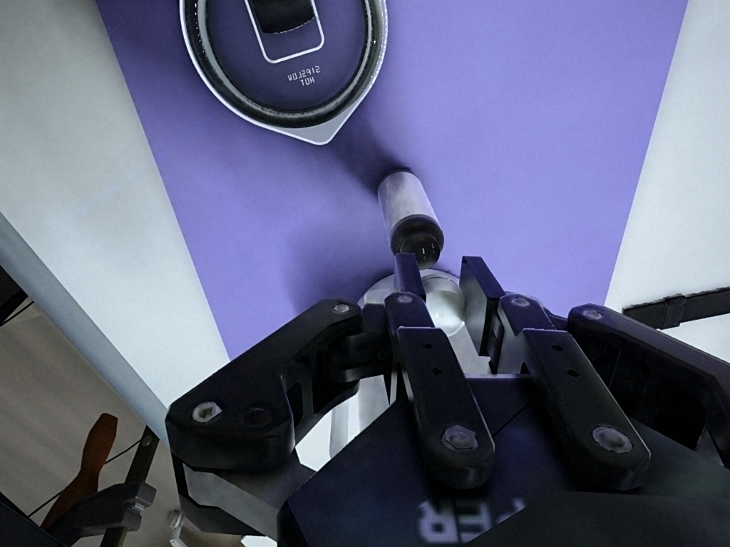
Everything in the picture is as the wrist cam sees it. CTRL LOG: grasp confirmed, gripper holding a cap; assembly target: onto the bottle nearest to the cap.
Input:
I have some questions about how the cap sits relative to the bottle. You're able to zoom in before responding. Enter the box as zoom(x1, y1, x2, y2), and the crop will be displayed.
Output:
zoom(340, 190, 490, 340)
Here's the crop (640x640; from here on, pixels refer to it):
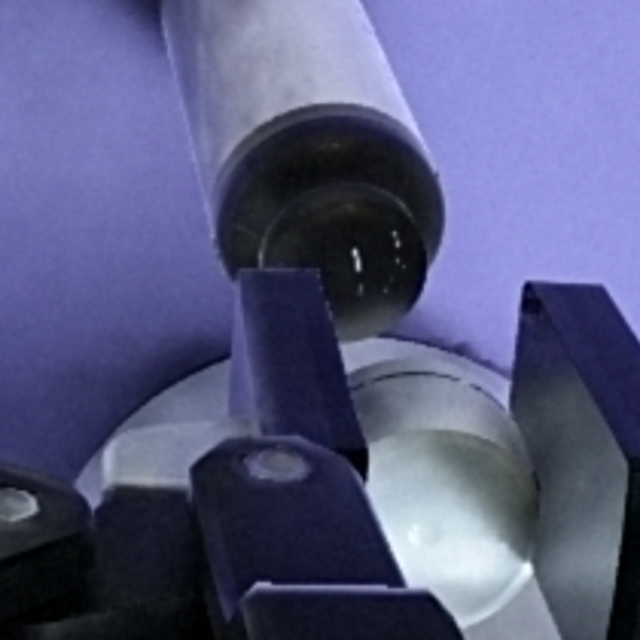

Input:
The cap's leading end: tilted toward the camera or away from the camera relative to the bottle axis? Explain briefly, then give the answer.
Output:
Leading end at (402, 461)
10 mm back along its center line: (419, 516)
If it were straight, that would be at (425, 530)
The difference has a component of 14.4 px toward the camera
At about 8.63 px/mm, that's 14.4 / 8.63 = 1.7 mm
Its back end leans asin(1.7 / 10) = 10° that way, so its leading end points away from the camera
=> away

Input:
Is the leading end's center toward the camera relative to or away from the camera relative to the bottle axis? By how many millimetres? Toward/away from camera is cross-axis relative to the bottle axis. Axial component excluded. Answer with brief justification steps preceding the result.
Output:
Leading end at (402, 461), bottle at (347, 276)
Gap along the axis ≈ 20.5 mm
Pushed straight on, it lands at (362, 338)
Its miss has a component of 63.9 px away from the camera
Scale that way ≈ 8.23 px/mm
Offset = 63.9 / 8.23 = 7.8 mm
=> away, 7.8 mm
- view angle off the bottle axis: 34°
